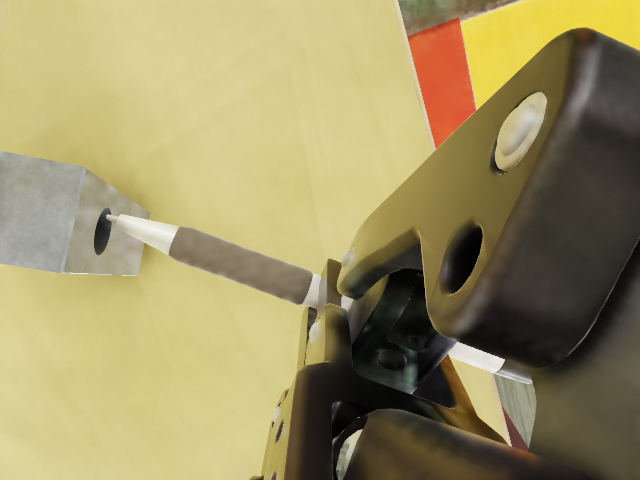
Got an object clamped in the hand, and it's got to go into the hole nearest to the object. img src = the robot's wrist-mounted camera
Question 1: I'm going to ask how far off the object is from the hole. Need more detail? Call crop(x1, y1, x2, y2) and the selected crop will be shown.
crop(20, 60, 260, 300)
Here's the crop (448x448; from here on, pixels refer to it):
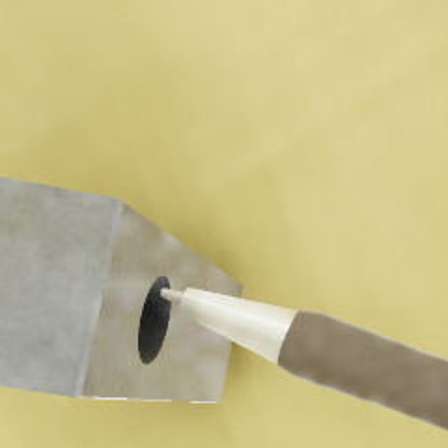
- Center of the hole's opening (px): [155, 320]
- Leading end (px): [162, 292]
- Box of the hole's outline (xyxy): [138, 275, 171, 364]
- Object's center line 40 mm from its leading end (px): [428, 388]
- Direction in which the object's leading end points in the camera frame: [-0.93, -0.35, -0.13]
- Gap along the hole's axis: 2.3 mm
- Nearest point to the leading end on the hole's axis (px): [171, 322]
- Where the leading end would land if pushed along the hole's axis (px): [145, 289]
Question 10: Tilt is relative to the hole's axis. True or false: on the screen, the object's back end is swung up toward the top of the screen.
False
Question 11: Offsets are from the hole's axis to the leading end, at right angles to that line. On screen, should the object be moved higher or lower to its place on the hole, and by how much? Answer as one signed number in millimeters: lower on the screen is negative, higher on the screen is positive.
-4.1 mm
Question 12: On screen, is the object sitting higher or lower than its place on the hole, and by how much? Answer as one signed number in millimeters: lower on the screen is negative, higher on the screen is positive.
+4.1 mm
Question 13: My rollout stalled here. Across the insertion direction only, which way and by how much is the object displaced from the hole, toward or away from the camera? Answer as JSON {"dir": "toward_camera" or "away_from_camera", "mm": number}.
{"dir": "toward_camera", "mm": 6.9}
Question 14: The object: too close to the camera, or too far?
Too close
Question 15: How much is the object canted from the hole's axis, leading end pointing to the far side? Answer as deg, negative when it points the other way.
0
